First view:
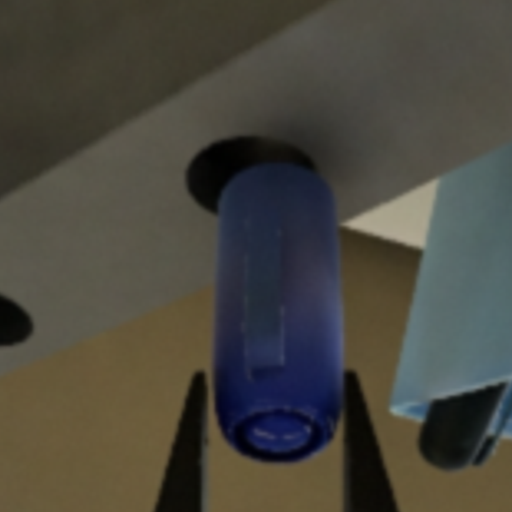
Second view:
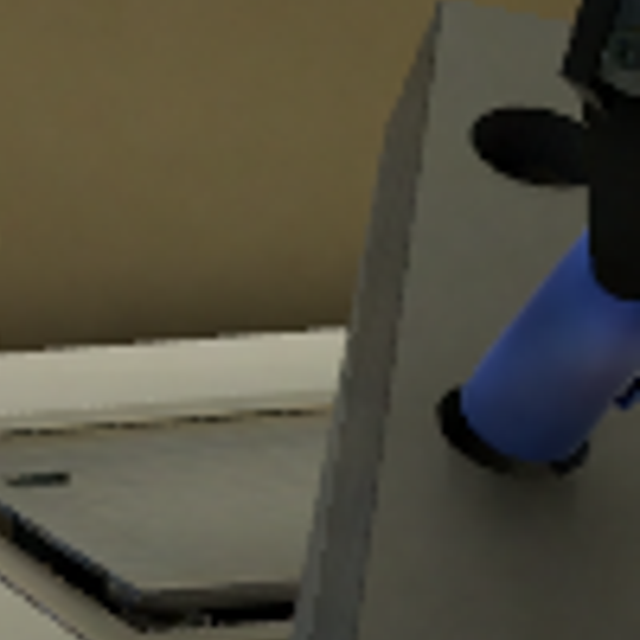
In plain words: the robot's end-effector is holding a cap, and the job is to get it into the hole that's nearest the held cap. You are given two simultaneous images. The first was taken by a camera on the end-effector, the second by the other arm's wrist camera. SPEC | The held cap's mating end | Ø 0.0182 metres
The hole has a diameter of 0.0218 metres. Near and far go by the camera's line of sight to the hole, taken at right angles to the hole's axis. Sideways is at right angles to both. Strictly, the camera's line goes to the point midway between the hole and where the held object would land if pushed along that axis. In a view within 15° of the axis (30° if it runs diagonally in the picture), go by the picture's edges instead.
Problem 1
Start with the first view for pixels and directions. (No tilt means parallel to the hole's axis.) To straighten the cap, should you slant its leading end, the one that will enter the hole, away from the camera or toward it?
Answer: toward
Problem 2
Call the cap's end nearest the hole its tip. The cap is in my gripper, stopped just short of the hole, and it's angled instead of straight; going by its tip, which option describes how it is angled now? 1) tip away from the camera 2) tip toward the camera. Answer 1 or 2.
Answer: 1
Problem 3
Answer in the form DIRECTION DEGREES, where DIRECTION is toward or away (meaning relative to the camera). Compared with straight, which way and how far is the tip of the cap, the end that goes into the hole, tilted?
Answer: away 10
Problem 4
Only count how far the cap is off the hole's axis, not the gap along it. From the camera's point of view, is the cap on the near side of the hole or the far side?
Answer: The near side.
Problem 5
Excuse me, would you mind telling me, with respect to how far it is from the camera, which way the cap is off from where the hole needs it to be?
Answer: Too near the camera
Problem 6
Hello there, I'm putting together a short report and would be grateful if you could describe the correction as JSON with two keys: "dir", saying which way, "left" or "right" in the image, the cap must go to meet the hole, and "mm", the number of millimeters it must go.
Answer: {"dir": "left", "mm": 4.0}
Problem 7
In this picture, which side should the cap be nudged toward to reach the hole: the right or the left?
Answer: It should be nudged toward the left.
